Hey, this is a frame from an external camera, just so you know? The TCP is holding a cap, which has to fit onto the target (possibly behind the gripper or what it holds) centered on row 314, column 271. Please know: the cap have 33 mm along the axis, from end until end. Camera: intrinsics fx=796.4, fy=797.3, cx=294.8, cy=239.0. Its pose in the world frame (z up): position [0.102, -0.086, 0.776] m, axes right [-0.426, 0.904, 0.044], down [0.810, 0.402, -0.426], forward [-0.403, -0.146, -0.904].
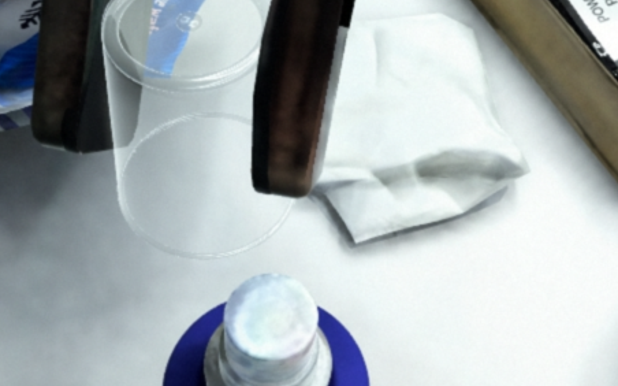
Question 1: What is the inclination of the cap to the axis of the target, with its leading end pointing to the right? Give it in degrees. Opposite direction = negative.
+0.7

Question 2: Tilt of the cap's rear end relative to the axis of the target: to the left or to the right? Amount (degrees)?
0.7° left

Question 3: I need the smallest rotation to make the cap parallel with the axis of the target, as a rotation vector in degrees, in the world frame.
[-4, 5, 0]

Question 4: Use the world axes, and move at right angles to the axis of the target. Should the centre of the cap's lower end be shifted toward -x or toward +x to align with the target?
+x

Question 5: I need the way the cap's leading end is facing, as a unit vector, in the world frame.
[0.09, 0.06, -0.99]

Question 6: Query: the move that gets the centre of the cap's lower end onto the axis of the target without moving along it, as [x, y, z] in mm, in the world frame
[4.0, 13.2, 0.0]

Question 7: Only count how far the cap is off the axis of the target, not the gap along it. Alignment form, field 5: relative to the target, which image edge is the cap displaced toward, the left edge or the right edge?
Left edge

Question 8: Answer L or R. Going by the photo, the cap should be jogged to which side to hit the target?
R

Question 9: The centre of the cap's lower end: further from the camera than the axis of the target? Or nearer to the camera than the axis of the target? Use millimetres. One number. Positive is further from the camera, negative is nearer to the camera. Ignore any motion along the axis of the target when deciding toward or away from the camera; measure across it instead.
+10

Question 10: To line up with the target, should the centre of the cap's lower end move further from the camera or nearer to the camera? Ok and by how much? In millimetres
10 mm nearer

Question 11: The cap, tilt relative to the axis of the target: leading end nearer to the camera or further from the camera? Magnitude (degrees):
6.4° nearer

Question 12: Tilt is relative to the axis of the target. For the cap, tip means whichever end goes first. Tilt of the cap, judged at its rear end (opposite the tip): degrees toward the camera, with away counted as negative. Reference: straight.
-6.4°

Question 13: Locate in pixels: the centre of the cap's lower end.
(208, 183)

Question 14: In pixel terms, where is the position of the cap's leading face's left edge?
(117, 187)

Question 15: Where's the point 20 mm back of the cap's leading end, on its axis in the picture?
(198, 94)

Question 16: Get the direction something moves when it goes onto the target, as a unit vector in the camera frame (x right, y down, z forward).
[-0.04, 0.43, 0.90]

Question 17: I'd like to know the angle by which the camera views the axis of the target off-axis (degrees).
19.9
